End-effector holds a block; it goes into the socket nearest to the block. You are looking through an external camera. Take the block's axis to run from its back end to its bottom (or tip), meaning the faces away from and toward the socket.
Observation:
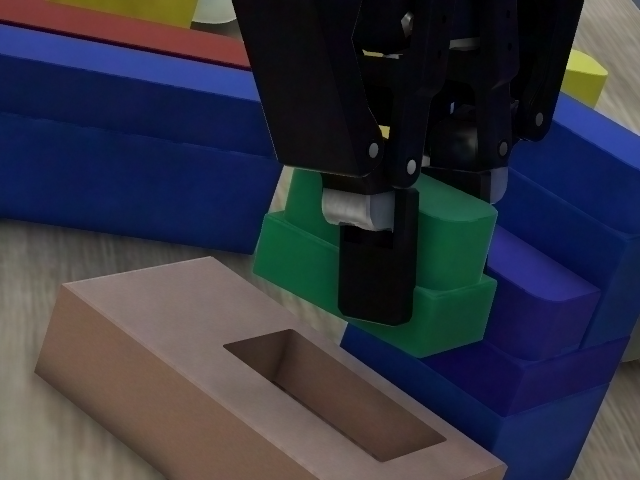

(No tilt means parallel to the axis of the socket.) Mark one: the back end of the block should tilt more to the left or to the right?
right
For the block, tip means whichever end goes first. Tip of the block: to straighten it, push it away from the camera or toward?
Away
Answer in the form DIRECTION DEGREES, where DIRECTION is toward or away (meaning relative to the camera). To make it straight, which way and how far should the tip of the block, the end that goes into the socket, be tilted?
away 3
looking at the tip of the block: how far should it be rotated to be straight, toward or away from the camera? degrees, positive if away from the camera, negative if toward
+3°
